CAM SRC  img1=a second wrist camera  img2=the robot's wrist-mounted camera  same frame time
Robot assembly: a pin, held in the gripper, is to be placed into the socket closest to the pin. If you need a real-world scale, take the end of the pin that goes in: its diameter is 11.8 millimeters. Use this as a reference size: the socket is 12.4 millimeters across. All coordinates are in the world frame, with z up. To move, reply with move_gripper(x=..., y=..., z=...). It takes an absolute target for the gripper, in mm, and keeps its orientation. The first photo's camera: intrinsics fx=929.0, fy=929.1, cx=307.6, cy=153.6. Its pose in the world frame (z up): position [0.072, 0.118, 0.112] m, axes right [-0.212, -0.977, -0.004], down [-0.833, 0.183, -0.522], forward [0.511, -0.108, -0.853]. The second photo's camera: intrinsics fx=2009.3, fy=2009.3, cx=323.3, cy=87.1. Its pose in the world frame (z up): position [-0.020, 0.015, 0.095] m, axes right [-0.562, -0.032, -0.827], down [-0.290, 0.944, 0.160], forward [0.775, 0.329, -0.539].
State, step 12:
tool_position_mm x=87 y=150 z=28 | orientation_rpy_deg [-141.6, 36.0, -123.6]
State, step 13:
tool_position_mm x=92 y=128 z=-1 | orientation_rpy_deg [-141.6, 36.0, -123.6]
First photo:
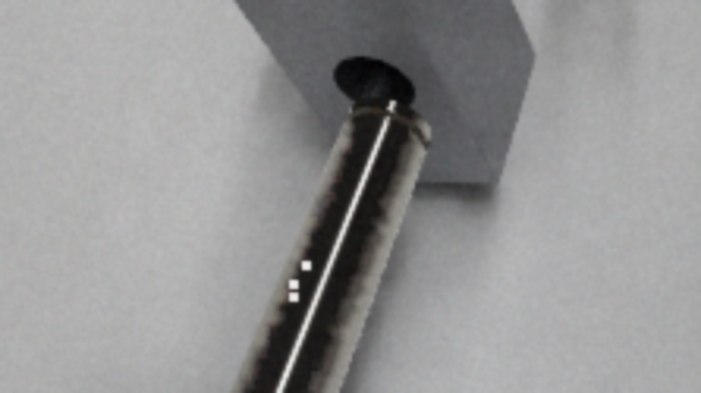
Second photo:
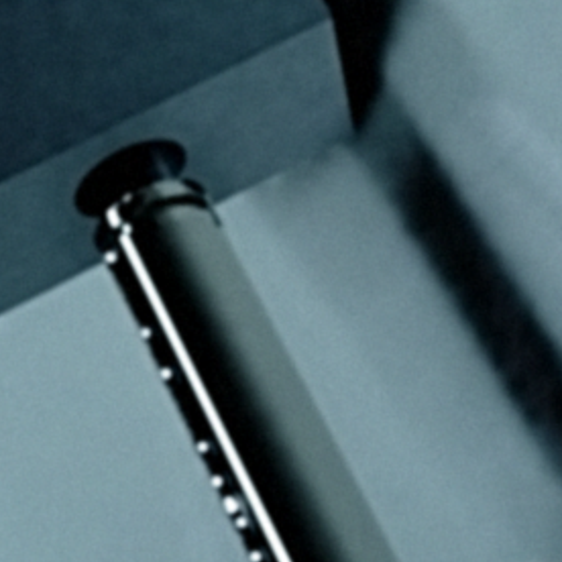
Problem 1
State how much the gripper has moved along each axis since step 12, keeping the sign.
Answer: x=5 y=-22 z=-29
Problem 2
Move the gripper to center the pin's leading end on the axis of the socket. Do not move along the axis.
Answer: move_gripper(x=94, y=132, z=-4)
